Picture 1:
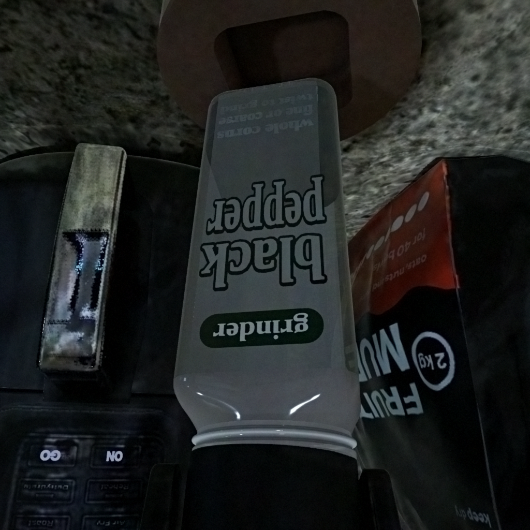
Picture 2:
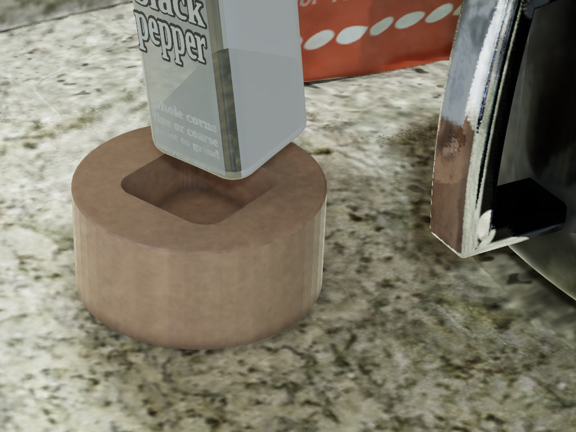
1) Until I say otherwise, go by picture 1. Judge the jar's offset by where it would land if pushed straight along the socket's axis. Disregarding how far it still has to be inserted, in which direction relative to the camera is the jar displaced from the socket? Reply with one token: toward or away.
away
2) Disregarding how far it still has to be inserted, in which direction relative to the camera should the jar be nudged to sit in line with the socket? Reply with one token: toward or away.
toward
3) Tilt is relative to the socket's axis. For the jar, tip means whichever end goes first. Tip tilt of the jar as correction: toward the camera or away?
As correction, the tip should be tilted 9° toward the camera.
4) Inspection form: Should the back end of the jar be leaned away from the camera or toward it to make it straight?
The back end should be leaned 9° away from the camera.
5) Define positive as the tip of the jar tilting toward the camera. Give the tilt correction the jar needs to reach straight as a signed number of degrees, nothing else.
9
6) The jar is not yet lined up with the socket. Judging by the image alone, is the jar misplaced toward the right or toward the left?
Toward the left
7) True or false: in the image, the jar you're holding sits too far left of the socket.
True
